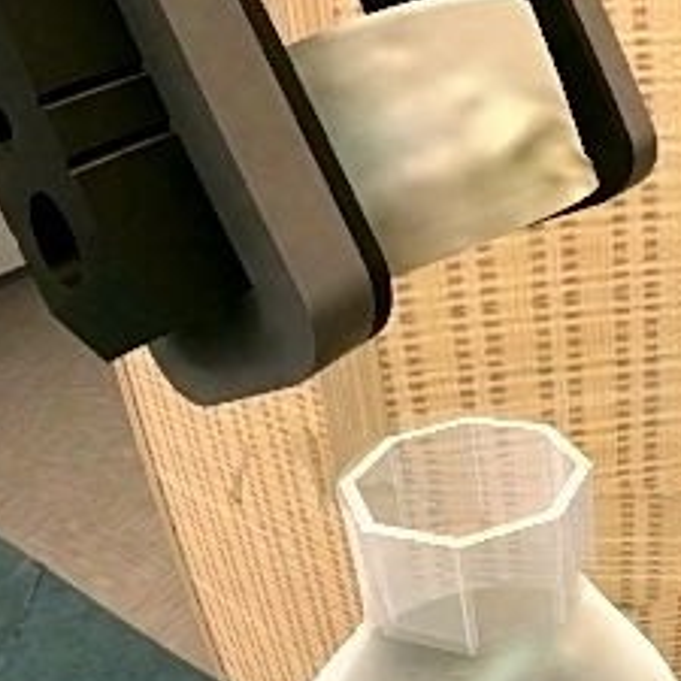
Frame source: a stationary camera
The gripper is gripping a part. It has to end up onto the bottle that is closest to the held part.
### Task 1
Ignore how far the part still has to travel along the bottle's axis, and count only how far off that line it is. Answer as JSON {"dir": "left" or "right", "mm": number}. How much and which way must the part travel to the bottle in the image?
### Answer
{"dir": "right", "mm": 1.5}
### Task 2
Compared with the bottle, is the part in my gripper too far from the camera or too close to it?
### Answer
It's too close to the camera.
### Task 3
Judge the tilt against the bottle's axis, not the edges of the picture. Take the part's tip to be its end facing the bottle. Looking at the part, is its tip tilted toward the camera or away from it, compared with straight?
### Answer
toward
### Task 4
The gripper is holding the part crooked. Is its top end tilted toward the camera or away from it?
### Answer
away
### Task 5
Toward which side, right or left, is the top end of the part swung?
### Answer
left
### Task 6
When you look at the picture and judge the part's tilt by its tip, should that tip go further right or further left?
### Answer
The tip should go further left.
